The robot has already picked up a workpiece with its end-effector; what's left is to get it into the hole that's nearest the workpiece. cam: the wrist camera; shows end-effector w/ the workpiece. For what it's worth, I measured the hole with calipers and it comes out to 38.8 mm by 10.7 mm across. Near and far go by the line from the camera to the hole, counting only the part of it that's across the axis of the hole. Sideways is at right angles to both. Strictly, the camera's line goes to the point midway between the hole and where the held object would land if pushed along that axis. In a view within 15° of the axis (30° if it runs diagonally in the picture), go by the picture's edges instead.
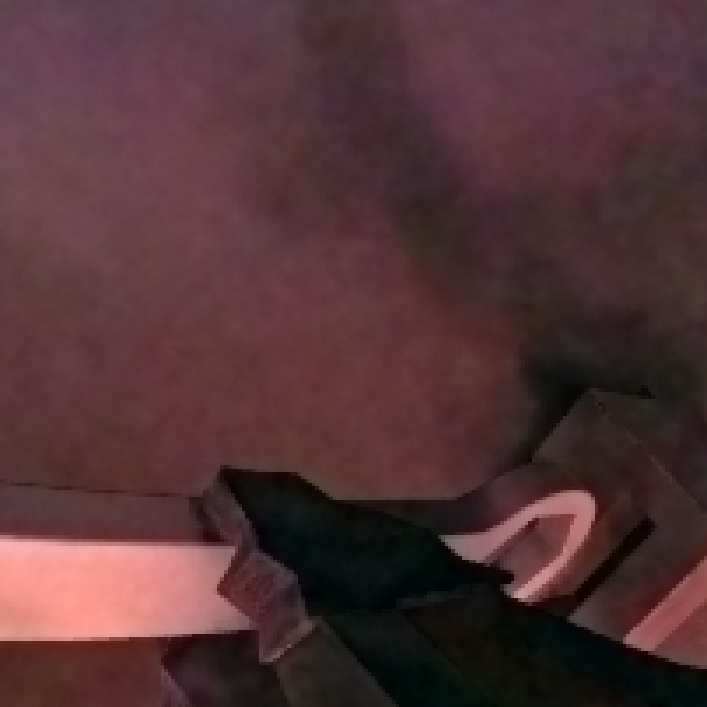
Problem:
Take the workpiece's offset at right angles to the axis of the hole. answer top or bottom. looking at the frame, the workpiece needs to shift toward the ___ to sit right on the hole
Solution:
bottom

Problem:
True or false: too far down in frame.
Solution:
False

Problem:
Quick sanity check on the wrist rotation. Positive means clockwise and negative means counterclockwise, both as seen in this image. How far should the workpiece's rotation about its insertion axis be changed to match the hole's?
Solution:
4.0°

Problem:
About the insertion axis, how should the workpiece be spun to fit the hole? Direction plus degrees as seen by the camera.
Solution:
CW 4.0°

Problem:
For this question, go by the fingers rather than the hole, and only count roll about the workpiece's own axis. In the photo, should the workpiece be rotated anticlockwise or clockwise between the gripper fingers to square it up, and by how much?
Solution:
It should be rotated 2.6° clockwise between the fingers.

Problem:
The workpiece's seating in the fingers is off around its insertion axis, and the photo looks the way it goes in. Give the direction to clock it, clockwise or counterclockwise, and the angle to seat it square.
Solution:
clockwise, 2.6°

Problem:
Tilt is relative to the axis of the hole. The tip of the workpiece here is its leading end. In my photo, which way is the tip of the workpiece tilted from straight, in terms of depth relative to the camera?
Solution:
Toward the camera

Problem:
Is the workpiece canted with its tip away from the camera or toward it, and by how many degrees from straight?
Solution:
Tip toward the camera, 2.7°
